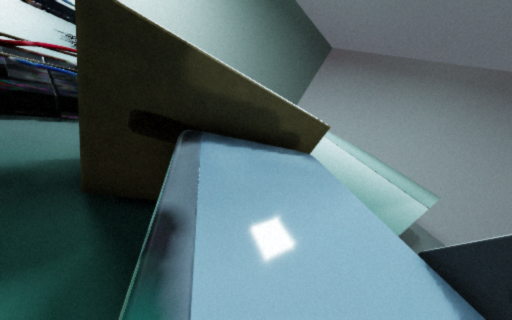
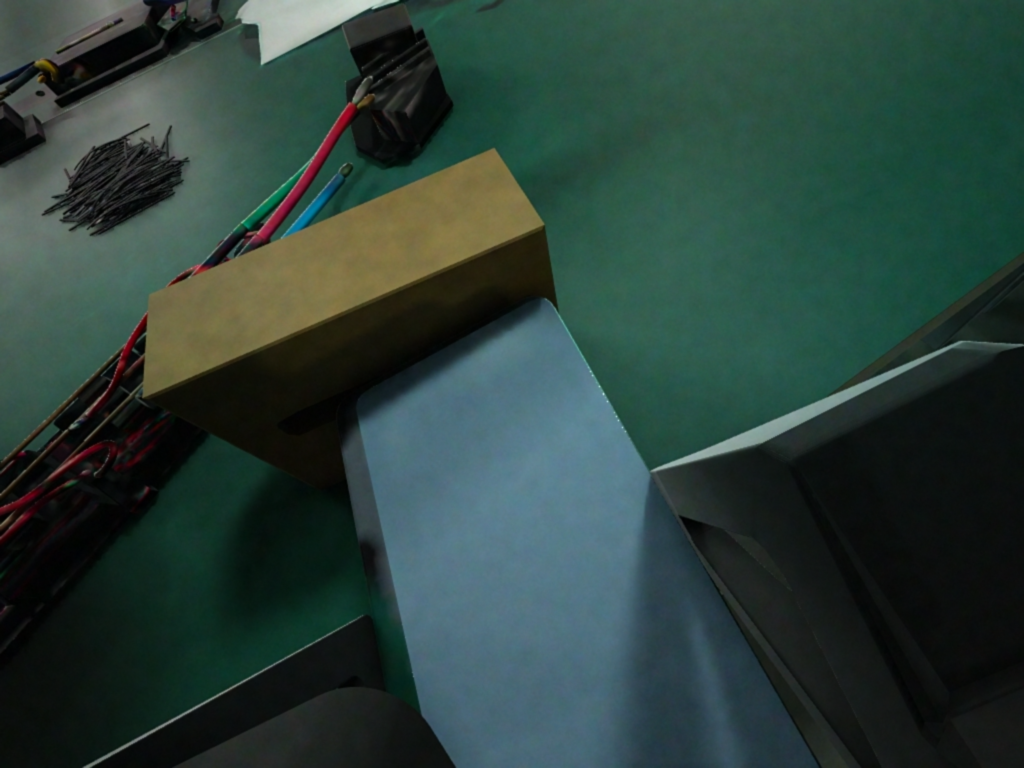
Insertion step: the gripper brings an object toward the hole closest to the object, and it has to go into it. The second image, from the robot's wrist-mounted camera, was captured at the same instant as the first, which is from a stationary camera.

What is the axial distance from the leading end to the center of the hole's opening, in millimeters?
0.5
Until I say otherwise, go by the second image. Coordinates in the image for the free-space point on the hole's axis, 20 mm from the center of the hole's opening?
(411, 431)
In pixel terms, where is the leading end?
(438, 350)
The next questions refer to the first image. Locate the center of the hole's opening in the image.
(221, 146)
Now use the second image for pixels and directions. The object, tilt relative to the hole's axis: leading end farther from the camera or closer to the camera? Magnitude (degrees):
1 deg farther
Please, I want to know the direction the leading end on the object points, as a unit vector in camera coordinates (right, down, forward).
[-0.35, -0.77, 0.53]
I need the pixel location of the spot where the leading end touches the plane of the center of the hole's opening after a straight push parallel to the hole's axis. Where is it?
(437, 349)
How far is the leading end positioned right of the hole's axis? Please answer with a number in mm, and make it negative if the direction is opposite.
15.9
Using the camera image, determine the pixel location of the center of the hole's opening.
(396, 381)
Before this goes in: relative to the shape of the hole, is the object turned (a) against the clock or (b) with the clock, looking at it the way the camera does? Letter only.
a
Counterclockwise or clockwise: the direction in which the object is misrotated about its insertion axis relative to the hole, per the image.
counterclockwise
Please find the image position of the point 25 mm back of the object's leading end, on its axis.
(460, 413)
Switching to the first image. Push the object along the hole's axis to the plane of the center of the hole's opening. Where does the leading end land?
(253, 146)
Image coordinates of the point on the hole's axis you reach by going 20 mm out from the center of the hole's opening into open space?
(225, 169)
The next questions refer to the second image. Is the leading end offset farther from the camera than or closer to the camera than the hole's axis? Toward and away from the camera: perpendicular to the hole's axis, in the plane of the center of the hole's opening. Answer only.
Closer
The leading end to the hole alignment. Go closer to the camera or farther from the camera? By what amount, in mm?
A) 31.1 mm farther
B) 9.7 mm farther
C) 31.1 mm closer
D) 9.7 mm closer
B
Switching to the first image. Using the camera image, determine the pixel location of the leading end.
(254, 146)
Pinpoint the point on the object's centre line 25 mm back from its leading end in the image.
(268, 173)
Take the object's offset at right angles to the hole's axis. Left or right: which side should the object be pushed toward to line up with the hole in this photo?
left
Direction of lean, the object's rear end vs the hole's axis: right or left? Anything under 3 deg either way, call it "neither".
neither
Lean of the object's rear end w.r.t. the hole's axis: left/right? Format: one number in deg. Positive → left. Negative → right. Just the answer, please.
0
